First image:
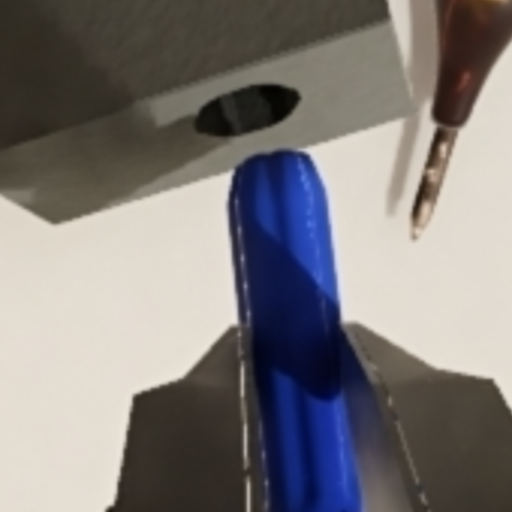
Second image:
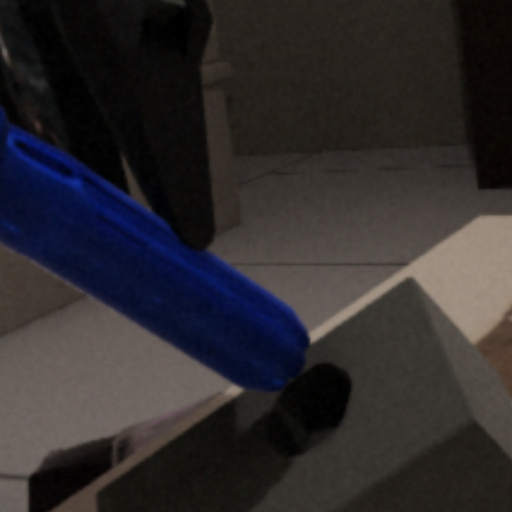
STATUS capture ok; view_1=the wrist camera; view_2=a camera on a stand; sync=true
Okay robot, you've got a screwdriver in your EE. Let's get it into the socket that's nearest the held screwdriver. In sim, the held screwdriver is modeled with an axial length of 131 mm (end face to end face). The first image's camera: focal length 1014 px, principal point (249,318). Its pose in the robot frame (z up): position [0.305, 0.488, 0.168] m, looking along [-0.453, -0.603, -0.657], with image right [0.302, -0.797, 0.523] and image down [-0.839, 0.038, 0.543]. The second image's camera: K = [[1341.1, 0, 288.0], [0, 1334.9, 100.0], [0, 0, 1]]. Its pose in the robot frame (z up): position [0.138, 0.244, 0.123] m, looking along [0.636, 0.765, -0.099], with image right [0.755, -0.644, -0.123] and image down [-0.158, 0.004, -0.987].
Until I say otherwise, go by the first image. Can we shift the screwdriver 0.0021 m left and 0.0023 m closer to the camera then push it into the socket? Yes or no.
No. That move goes the wrong way. Tilt the screwdriver's back end 6.6 degrees right and 6.2 degrees closer to the camera, pivoting on its leading end. Move the screwdriver 0.0021 m left and 0.0023 m farther from the camera. Then push it straight in.
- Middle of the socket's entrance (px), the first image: (246,111)
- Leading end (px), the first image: (272,156)
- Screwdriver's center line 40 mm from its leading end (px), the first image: (304,443)
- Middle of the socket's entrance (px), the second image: (308,408)
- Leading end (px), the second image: (287,360)
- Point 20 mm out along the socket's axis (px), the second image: (230,333)
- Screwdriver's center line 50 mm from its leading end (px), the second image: (36,197)
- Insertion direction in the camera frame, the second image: [0.58, 0.66, 0.48]
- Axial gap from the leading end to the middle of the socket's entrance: 0.0085 m
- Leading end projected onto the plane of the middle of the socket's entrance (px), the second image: (318,391)
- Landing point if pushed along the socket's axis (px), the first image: (259,101)
